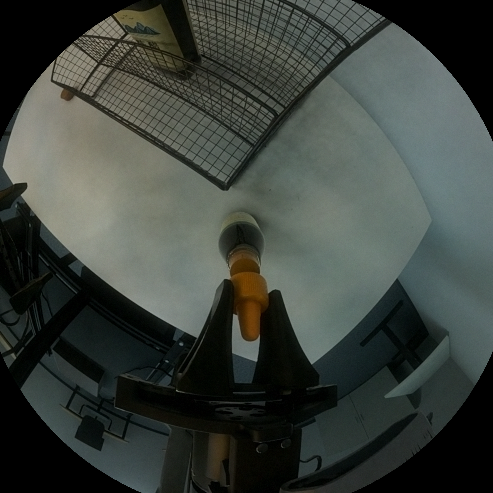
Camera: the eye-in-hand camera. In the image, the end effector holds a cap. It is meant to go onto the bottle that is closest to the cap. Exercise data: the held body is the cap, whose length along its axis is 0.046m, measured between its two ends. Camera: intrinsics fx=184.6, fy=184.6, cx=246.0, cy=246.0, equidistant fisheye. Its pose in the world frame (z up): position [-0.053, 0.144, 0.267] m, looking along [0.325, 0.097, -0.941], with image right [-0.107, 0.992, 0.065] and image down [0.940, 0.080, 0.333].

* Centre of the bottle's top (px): (245, 272)
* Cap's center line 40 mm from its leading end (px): (250, 332)
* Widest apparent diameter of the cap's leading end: 41 px
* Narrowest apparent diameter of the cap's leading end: 26 px
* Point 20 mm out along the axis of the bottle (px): (246, 284)
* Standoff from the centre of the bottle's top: 14 mm
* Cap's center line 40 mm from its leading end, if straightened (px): (251, 320)
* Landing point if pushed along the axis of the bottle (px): (245, 277)
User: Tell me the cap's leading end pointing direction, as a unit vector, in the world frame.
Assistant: [-0.31, -0.03, -0.95]
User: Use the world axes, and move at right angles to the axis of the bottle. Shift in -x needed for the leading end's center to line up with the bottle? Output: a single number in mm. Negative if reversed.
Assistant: 4
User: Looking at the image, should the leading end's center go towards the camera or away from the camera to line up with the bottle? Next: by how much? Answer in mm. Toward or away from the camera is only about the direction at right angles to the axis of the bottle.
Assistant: Towards, 5 mm
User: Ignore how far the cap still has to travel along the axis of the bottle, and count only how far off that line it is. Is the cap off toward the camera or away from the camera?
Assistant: away from the camera
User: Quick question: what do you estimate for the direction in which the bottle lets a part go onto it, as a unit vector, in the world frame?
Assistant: [0.00, 0.00, -1.00]
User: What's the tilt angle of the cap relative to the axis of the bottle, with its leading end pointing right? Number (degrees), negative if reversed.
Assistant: 2.2
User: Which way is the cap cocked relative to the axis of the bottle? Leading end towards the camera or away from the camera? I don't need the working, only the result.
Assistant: Towards
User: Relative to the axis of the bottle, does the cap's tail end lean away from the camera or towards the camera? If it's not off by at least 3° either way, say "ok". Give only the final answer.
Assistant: Away
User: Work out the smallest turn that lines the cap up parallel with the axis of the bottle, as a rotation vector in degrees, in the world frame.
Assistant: [2, -18, 0]
